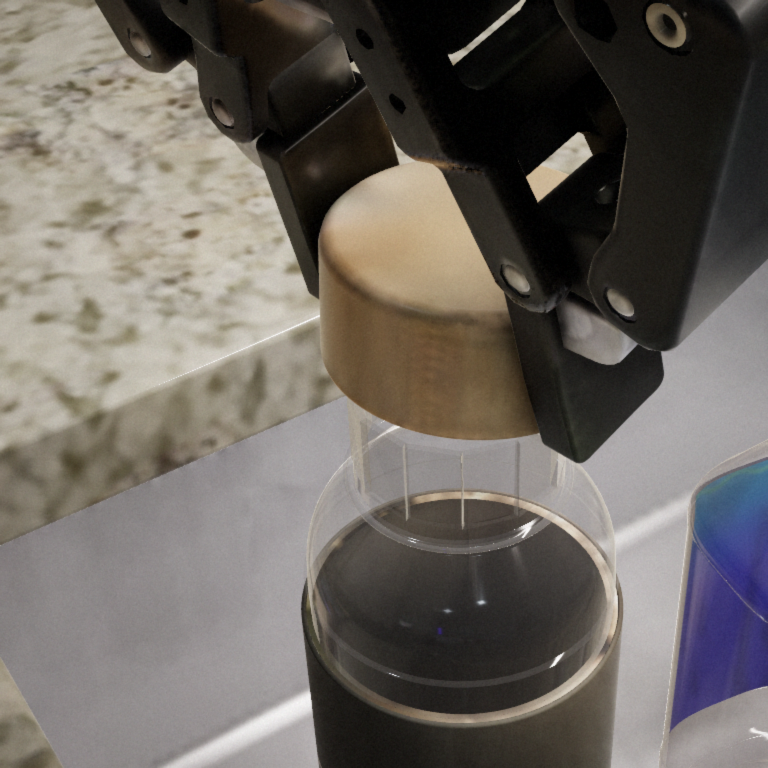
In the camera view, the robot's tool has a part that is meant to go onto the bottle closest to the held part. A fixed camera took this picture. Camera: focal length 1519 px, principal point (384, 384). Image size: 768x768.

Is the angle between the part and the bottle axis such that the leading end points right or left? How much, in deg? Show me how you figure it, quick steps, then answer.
Leading end at (471, 347)
10 mm back along its center line: (474, 297)
If it were straight, that would be at (471, 298)
The difference has a component of 3.2 px right
At about 6.21 px/mm, that's 3.2 / 6.21 = 0.5 mm
Its rear end leans asin(0.5 / 10) = 3° that way, so its leading end points left
Final answer: left, 3°

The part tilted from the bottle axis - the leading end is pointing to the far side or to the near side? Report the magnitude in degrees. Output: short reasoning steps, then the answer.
Leading end at (471, 347)
10 mm back along its center line: (474, 297)
If it were straight, that would be at (471, 298)
The difference has a component of 1.5 px to the far side
At about 3.66 px/mm, that's 1.5 / 3.66 = 0.4 mm
Its rear end leans asin(0.4 / 10) = 2° that way, so its leading end points to the near side
Final answer: near side, 2°

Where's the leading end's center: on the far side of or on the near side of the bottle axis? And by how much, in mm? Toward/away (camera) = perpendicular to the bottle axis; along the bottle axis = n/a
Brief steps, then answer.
Leading end at (471, 347), bottle at (457, 381)
Gap along the axis ≈ 34.8 mm
Pushed straight on, it lands at (473, 500)
Its miss has a component of 118.8 px to the near side
Scale that way ≈ 3.51 px/mm
Offset = 118.8 / 3.51 = 33.8 mm
Final answer: near side, 33.8 mm

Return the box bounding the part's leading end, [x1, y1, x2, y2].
[320, 265, 623, 443]

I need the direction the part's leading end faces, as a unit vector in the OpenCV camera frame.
[-0.01, 0.80, 0.60]

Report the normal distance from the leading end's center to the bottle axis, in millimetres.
34.0 mm
